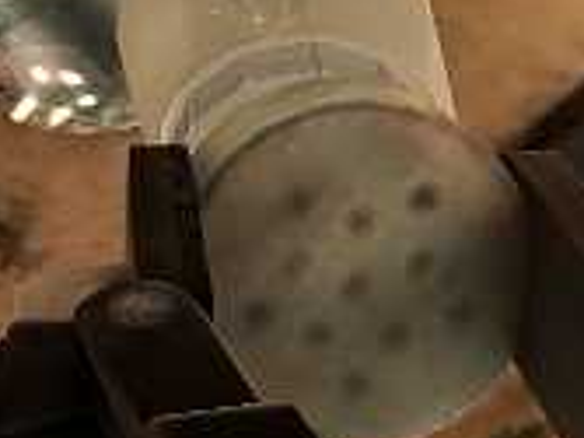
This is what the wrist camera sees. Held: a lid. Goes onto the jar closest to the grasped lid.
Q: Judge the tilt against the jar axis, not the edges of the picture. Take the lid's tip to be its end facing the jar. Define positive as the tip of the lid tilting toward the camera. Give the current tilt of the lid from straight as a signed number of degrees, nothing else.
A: -15.2
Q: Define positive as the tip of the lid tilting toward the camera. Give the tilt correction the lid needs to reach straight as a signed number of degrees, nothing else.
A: 15.2
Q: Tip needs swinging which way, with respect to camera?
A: Toward the camera.
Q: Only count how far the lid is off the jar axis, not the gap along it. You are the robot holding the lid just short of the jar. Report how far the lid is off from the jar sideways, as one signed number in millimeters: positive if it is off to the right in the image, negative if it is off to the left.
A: +2.1 mm
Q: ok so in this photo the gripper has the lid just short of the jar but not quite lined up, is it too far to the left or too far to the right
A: too far to the right
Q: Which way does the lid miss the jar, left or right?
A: right
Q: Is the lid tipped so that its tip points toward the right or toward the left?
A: Its tip points toward the left.
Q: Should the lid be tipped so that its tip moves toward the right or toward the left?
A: Its tip should move toward the right.
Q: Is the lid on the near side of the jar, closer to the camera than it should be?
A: No
